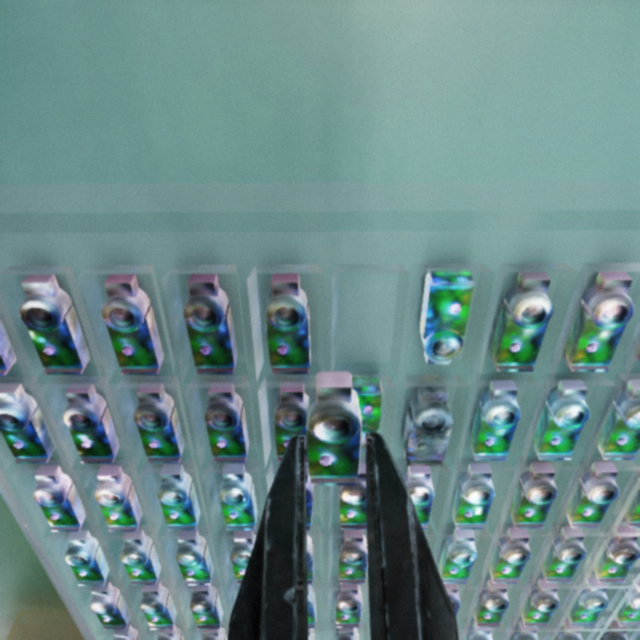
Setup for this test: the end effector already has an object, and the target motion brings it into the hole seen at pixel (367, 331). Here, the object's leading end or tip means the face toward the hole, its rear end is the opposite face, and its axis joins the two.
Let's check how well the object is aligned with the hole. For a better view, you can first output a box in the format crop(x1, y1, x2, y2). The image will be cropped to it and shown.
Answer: crop(200, 220, 520, 540)
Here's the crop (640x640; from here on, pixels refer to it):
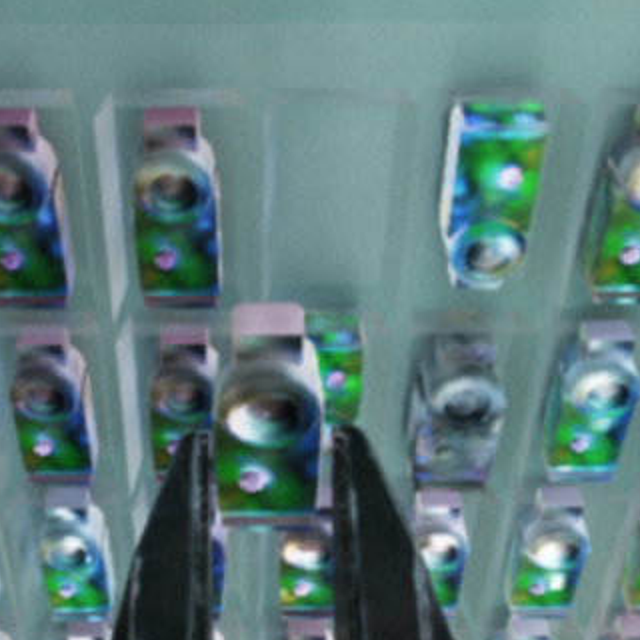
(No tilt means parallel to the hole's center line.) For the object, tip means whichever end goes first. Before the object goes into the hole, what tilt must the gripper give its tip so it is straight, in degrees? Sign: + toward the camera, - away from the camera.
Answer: -2°
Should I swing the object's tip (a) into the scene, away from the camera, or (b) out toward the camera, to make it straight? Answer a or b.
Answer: a
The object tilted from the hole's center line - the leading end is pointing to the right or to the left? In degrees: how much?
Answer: 0 degrees
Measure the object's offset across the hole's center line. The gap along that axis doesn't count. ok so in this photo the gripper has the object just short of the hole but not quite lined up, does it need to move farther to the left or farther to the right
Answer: farther to the right
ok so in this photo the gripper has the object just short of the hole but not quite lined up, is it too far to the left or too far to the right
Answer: too far to the left
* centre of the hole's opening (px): (334, 223)
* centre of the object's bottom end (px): (266, 396)
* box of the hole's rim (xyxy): [261, 105, 420, 324]
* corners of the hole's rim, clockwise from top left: (264, 106), (420, 105), (395, 323), (261, 324)
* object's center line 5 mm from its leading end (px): (267, 428)
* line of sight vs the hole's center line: 38 degrees
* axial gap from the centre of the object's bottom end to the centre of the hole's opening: 35.2 mm
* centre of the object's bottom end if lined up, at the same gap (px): (356, 395)
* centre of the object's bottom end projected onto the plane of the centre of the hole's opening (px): (260, 223)
